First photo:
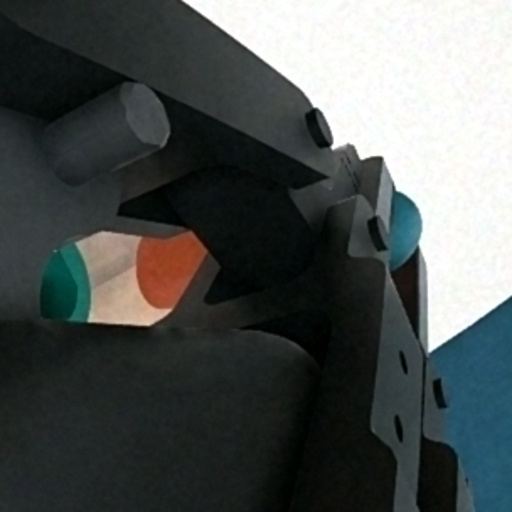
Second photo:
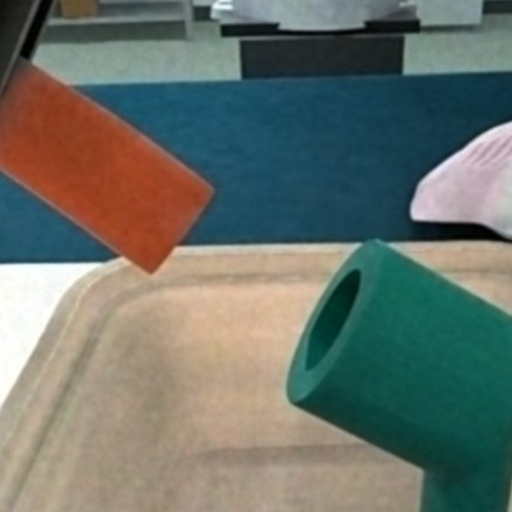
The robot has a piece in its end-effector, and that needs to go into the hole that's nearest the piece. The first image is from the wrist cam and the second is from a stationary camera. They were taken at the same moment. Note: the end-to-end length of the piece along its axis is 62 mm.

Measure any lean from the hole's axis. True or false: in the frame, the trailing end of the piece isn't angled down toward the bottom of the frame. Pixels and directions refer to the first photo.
False
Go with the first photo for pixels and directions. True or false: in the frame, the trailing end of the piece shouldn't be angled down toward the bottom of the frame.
True
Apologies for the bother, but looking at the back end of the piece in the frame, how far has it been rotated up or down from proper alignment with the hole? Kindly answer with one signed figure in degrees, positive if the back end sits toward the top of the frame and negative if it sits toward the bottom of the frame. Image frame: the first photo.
-5°
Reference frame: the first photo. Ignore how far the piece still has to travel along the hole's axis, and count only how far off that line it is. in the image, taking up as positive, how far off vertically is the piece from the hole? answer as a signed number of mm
-2 mm
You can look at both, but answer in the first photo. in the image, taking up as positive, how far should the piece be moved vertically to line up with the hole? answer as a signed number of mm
+2 mm
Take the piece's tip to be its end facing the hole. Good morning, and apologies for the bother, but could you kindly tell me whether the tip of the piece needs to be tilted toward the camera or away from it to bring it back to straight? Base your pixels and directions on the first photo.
Toward
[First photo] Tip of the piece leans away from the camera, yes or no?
Yes
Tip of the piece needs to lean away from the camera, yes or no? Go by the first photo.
No
